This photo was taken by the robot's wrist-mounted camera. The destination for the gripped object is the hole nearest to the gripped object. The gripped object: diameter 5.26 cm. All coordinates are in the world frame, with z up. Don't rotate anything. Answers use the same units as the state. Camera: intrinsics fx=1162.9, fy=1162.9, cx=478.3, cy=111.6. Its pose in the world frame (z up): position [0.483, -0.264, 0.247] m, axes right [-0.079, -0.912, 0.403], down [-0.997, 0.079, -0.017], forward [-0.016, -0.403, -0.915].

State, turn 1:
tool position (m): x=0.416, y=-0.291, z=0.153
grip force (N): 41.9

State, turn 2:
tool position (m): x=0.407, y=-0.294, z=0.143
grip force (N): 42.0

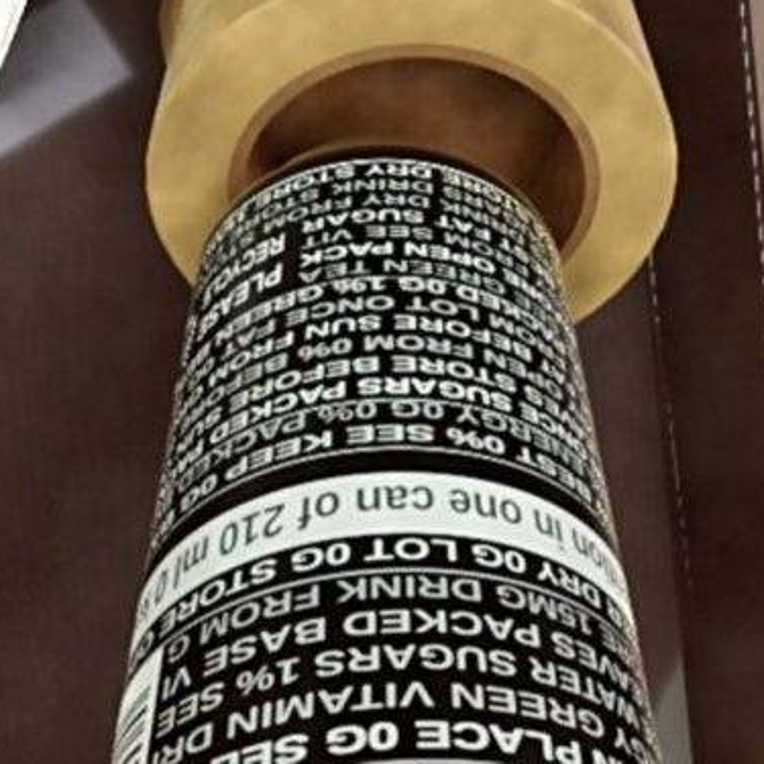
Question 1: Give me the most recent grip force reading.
42.0 N

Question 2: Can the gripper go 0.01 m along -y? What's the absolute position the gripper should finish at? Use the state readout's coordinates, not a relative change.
x=0.407, y=-0.304, z=0.143

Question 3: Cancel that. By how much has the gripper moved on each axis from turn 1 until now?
x=-0.009, y=-0.003, z=-0.010
